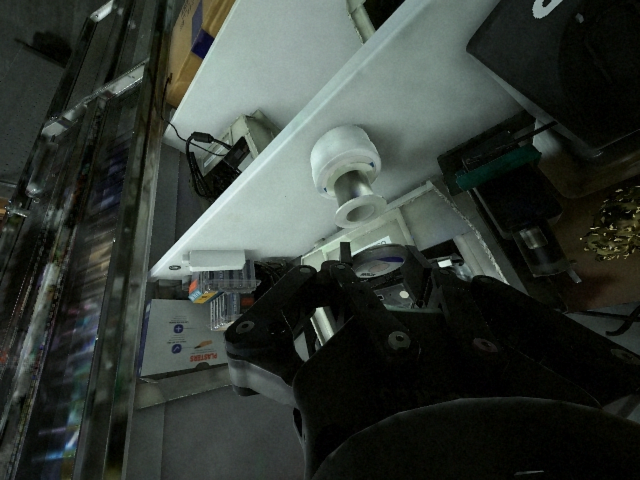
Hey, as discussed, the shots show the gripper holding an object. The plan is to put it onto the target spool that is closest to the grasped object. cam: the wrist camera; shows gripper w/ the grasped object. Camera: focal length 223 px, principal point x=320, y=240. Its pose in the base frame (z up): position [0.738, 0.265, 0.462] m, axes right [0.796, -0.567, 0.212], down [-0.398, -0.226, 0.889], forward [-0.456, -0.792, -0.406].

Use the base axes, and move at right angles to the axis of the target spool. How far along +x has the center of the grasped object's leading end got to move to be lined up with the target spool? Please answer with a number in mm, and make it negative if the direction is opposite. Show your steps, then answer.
Move right ≈ -0.1 mm, along [0.96, -0.29, 0.00]
Move to the far side ≈ -0.2 mm, along [-0.29, -0.96, 0.00]
x: -0.1 × 0.96 + -0.2 × -0.29 = 0.0 mm
Answer: 0.0

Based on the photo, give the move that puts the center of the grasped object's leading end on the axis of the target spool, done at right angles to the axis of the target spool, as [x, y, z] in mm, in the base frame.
[-0.1, 0.2, 0.0]

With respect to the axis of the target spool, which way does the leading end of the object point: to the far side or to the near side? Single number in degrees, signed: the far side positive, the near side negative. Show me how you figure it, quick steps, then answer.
If it were straight, the object would be seen about 73° from end-on
It's seen about 68° from end-on
Its tail end leans 73 - 68 = 5° to the near side, so its leading end points to the far side
Answer: +5

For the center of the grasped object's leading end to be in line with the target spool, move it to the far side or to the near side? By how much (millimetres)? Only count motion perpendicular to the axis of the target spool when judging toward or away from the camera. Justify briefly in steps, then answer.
Leading end at x=374, y=253, target spool at x=360, y=214
Gap along the axis ≈ 33.8 mm
Pushed straight on, it lands at x=360, y=214
Its miss has a component of 0.1 px to the far side
Scale that way ≈ 0.59 px/mm
Offset = 0.1 / 0.59 = 0.2 mm
Answer: Near side, 0.2 mm

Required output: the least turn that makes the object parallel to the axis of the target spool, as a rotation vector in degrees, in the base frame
[5, -1, 0]

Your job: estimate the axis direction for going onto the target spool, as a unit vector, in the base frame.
[0.00, 0.00, -1.00]

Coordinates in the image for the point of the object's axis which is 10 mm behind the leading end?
x=378, y=266

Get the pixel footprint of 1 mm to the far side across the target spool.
0.6

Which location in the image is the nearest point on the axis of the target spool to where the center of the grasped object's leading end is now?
x=373, y=253

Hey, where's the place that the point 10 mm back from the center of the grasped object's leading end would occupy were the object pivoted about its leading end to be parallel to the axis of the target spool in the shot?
x=378, y=266

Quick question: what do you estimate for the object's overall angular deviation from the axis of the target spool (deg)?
6°
